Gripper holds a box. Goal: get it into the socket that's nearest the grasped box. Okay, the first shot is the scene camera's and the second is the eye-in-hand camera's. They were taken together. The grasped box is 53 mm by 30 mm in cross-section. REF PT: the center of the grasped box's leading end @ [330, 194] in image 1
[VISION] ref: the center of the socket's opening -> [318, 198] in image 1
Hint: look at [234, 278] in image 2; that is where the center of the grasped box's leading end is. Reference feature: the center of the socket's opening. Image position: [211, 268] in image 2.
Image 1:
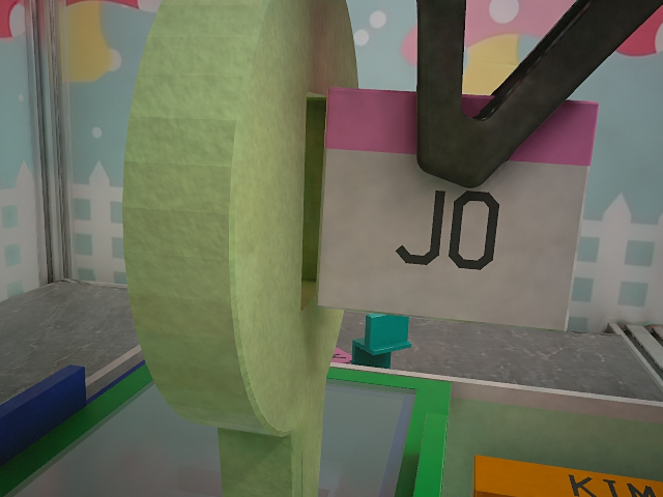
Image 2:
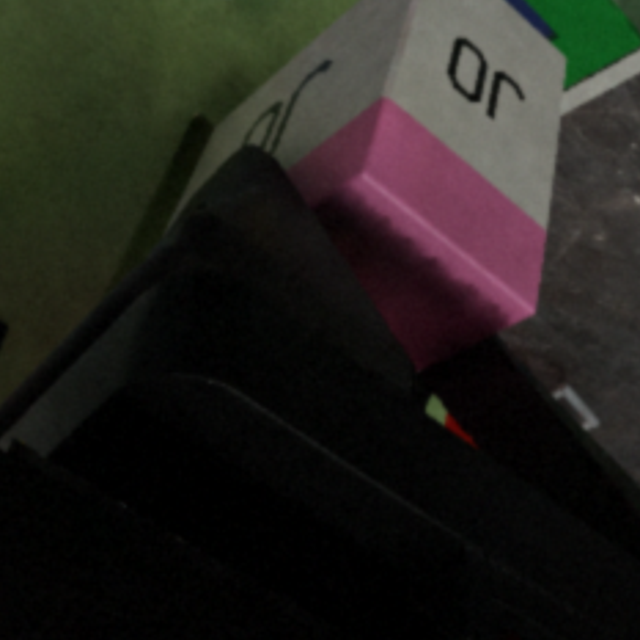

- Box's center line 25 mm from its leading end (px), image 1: [426, 202]
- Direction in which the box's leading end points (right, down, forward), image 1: [-0.99, -0.09, 0.13]
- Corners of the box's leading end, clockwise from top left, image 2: [214, 126], [335, 219], [258, 450], [107, 351]
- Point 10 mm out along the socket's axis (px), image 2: [247, 248]
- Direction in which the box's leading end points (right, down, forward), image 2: [-0.58, 0.44, 0.69]
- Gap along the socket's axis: 3.7 mm
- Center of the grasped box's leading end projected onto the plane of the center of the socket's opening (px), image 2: [221, 285]
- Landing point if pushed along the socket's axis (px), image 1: [316, 194]
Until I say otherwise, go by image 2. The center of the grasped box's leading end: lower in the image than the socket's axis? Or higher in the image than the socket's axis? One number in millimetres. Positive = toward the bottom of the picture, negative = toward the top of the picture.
3.5
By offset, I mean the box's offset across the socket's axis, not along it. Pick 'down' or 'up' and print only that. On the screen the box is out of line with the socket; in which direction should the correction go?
up
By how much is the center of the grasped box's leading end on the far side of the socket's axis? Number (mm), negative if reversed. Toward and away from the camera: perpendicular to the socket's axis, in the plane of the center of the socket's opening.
0.2
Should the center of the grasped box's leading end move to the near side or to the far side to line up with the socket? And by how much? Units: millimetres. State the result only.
0.2 mm to the near side
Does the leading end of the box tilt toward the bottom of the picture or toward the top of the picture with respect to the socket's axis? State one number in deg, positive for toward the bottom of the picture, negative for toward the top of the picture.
4
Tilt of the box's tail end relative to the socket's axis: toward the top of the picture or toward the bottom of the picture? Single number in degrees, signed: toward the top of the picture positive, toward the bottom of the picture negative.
4
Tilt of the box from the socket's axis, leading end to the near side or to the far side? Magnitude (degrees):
1 degree to the far side
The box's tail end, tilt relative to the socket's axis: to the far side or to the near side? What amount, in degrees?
1 degree to the near side
